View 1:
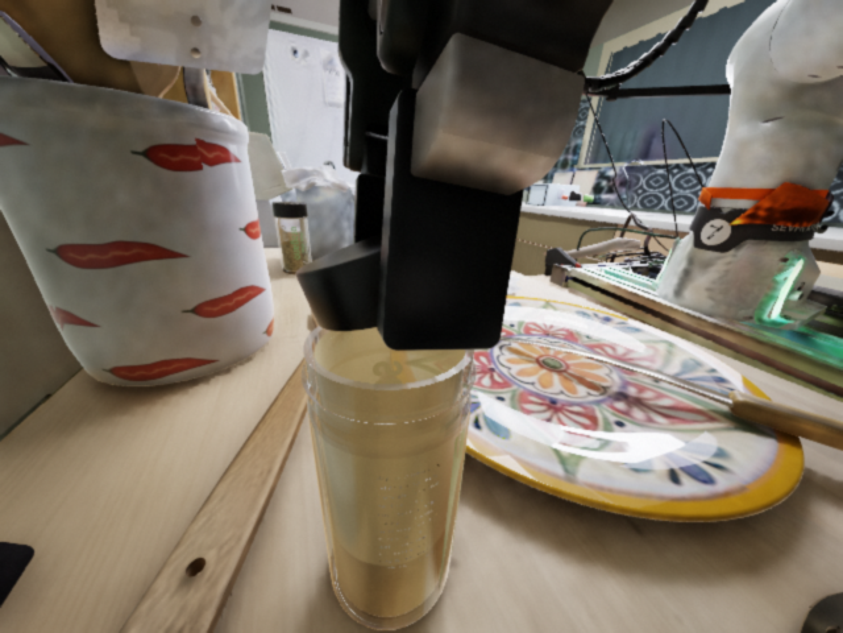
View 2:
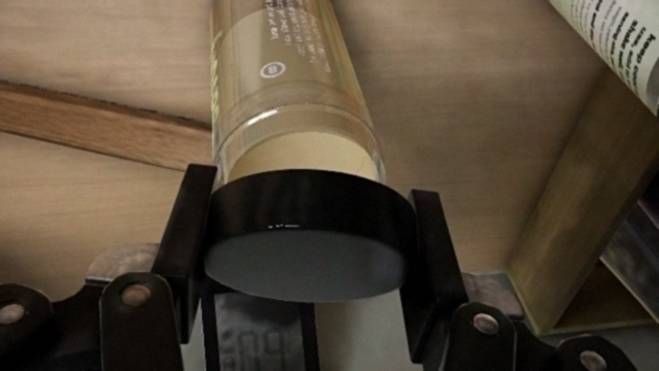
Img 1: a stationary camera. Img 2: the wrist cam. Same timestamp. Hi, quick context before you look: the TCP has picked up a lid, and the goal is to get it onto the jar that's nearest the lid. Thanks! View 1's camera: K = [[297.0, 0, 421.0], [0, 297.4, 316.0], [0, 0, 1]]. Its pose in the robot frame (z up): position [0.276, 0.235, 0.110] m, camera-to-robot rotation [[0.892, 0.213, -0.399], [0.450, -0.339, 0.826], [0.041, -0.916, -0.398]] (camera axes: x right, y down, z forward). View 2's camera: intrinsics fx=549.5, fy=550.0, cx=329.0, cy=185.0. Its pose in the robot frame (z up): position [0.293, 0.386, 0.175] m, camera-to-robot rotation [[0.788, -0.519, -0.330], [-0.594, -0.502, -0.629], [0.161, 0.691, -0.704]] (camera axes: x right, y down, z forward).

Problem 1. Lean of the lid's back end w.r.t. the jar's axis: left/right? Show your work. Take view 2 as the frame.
Leading end at (310, 220)
10 mm back along its center line: (308, 259)
If it were straight, that would be at (316, 252)
The difference has a component of 9.1 px left
At about 4.33 px/mm, that's 9.1 / 4.33 = 2.1 mm
Its back end leans asin(2.1 / 10) = 12° that way, so its leading end points right
Answer: Left

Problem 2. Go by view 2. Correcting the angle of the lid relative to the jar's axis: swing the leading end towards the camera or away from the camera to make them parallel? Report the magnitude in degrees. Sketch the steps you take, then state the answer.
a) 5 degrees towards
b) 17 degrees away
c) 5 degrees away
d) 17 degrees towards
If it were straight, the lid would be seen about 48° from end-on
It's seen about 65° from end-on
Its back end leans 65 - 48 = 17° away from the camera, so its leading end points towards the camera
Answer: b

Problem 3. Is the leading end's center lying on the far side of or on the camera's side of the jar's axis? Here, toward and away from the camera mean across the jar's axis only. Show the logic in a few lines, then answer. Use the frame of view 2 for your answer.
View 2: leading end at (310, 220), jar at (303, 192)
View 1: leading end at (411, 284), jar at (391, 338)
Let g be the gap along the axis, d the offset away from view 2's camera, and s the offset to the right in view 2
s ≈ 0.7 mm
In view 2 it looks 6.9 mm out along the axis: 0.71 g + 0.7 d = 6.9
In view 1 it looks 14.1 mm out along the axis: 0.88 g - 0.21 d - 0.42 s = 14.1
Solving: g = 15.1 mm, d = -5.4 mm
Answer: Camera's side
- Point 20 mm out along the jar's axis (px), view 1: (391, 266)
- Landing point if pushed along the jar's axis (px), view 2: (302, 178)
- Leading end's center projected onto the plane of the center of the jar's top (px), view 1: (409, 335)

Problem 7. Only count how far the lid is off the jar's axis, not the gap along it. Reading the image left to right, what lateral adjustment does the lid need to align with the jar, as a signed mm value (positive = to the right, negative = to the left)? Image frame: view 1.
-5.1 mm

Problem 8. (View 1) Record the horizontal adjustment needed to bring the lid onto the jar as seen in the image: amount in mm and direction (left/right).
5.1 mm left
